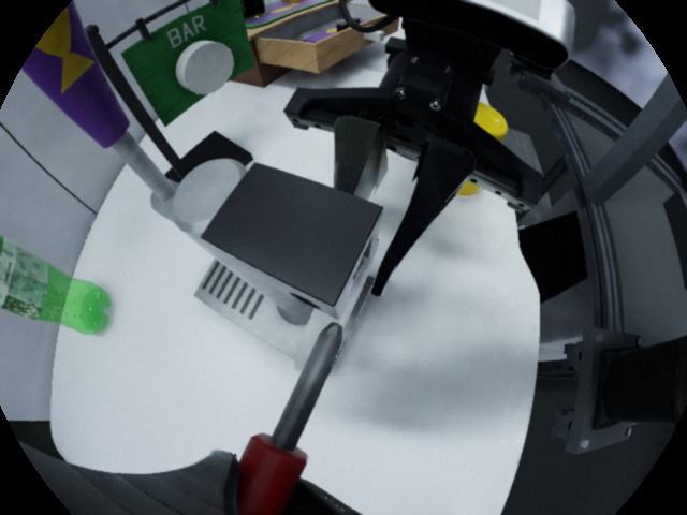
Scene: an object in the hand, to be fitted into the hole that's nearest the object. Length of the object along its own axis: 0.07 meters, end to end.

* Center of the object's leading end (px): (337, 324)
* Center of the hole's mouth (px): (306, 299)
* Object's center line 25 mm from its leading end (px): (297, 413)
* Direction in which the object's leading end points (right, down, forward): [0.37, -0.78, 0.50]
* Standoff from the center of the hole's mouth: 1.7 mm
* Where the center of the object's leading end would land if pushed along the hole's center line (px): (340, 318)
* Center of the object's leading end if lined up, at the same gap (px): (302, 306)

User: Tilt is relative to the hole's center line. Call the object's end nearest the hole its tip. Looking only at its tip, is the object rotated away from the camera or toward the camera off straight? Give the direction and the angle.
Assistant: Away from the camera, 11°

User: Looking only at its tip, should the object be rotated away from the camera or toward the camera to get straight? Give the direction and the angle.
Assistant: Toward the camera, 11°

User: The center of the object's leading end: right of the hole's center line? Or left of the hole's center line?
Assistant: Right

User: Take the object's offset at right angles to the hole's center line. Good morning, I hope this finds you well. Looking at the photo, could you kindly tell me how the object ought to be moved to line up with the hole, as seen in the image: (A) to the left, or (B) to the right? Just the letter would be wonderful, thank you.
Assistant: A

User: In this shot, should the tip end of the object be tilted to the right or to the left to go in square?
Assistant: It should be tilted to the right.

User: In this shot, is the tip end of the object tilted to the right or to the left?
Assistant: It's tilted to the left.
